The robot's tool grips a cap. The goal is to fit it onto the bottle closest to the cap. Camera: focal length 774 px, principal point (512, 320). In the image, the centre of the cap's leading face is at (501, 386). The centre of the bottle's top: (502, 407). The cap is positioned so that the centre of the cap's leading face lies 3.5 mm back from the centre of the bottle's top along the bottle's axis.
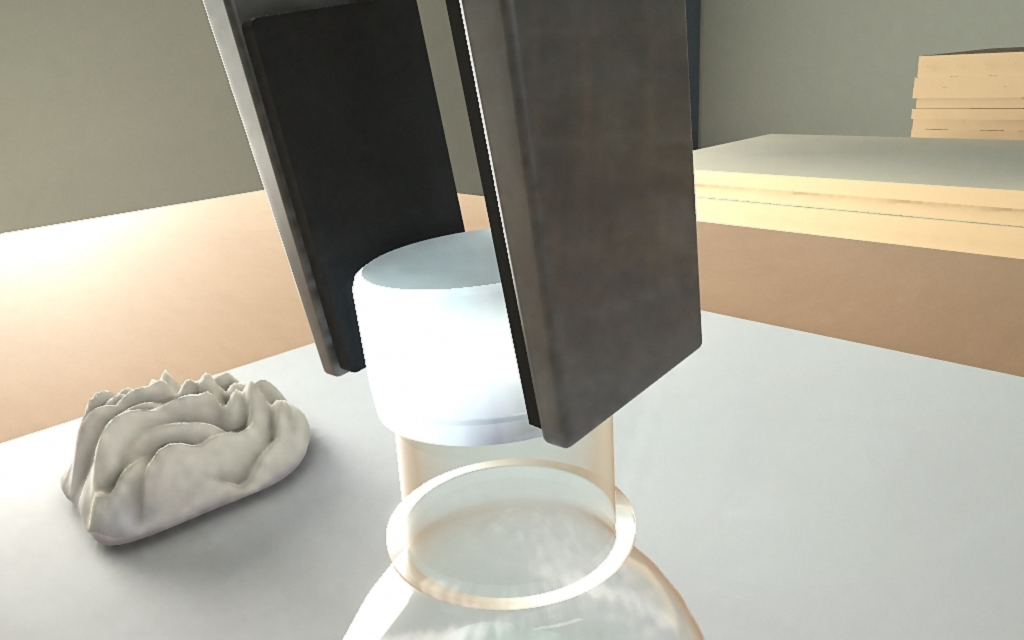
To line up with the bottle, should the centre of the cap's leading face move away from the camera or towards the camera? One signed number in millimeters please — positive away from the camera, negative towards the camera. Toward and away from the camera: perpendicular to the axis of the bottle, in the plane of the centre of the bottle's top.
-0.2
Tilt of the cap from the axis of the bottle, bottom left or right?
right
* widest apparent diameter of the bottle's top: 218 px
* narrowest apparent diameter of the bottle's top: 94 px
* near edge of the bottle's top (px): (506, 461)
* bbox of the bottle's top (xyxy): [393, 367, 610, 460]
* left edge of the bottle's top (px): (392, 415)
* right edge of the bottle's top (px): (611, 400)
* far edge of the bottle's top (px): (500, 366)
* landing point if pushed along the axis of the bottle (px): (502, 407)
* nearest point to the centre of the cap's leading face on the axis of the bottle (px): (501, 386)
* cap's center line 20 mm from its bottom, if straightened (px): (492, 255)
